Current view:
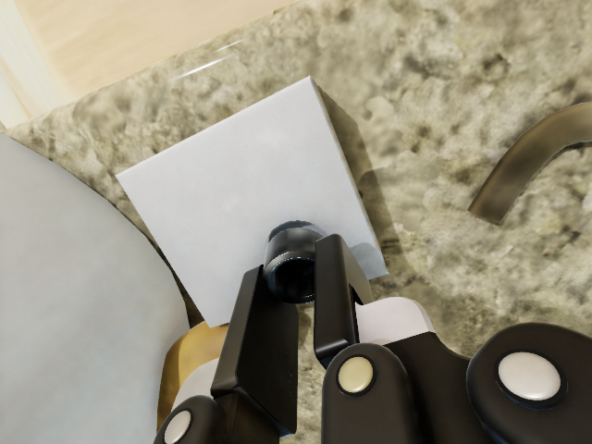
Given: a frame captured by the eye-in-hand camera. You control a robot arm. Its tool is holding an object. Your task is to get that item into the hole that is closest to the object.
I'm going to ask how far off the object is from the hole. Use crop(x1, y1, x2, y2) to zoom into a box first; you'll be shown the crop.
crop(210, 160, 360, 310)
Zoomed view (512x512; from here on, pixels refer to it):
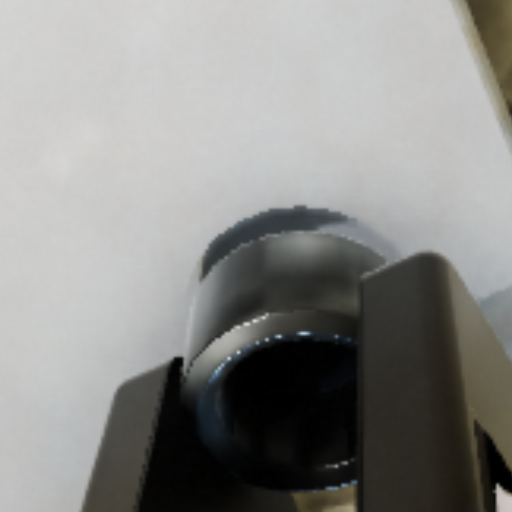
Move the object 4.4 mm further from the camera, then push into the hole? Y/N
No. Swing the object's rear end 9.6 degrees to the left and 9.7 degrees nearer to the camera, pivoting on its leading end. Then make that move, and slide it straight in.
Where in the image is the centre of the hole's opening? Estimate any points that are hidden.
(303, 318)
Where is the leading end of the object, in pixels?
(302, 320)
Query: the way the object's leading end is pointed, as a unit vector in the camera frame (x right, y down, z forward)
[0.01, -0.53, 0.85]
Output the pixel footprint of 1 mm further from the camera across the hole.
9.0
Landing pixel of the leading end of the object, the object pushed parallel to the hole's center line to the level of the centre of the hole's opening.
(313, 279)
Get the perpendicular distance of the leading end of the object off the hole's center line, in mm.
4.4
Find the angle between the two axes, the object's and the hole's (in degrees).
13.6
